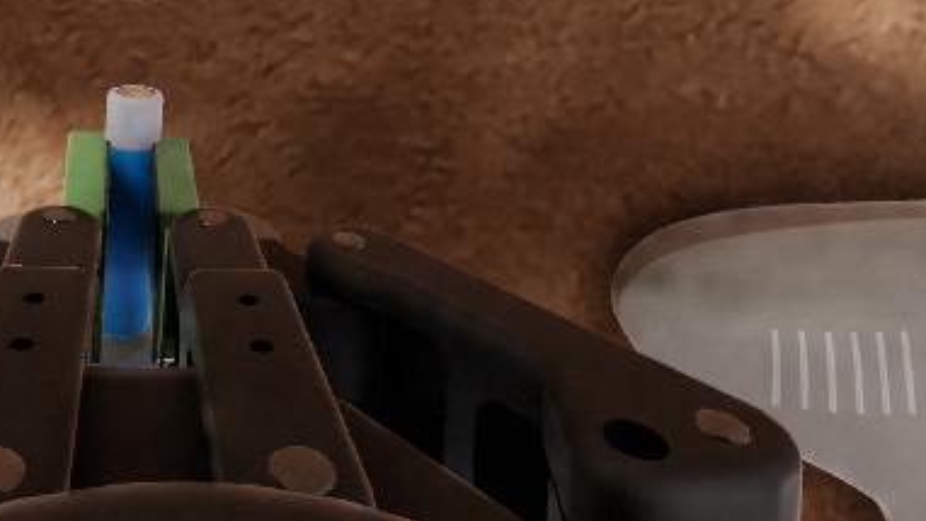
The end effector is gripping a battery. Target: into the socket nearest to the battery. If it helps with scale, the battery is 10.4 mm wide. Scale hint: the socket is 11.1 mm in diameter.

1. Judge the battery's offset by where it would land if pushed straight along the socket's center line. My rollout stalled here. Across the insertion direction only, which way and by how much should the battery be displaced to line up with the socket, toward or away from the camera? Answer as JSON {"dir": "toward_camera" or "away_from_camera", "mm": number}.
{"dir": "toward_camera", "mm": 3.1}
